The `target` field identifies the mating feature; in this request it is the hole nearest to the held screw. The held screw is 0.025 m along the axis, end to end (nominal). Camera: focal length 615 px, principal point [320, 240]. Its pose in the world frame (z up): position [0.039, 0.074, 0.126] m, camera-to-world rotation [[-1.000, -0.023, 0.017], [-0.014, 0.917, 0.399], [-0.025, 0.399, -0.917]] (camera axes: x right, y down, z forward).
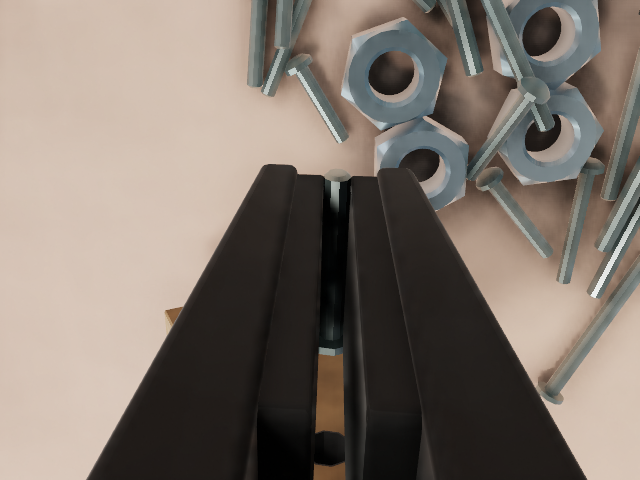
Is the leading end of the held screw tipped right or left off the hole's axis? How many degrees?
1° left
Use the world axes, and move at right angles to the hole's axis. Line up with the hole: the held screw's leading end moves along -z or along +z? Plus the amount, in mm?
4 mm -z
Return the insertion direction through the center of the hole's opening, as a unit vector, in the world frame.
[0.00, 1.00, 0.00]
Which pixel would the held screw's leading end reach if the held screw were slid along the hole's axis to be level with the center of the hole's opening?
[327, 466]
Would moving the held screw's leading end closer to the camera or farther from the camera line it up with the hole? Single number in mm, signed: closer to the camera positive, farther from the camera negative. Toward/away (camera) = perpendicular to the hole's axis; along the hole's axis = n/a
-4
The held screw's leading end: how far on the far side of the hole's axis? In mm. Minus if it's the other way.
-4
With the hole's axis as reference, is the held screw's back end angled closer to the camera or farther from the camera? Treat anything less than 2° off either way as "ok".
Closer
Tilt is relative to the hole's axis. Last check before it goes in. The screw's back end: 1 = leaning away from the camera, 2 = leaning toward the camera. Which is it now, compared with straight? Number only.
2
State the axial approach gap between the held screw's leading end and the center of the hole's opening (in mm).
20
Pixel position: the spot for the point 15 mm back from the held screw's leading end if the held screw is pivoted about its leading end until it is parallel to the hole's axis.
[333, 241]
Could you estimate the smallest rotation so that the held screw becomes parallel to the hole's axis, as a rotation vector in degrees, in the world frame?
[8, 0, 1]
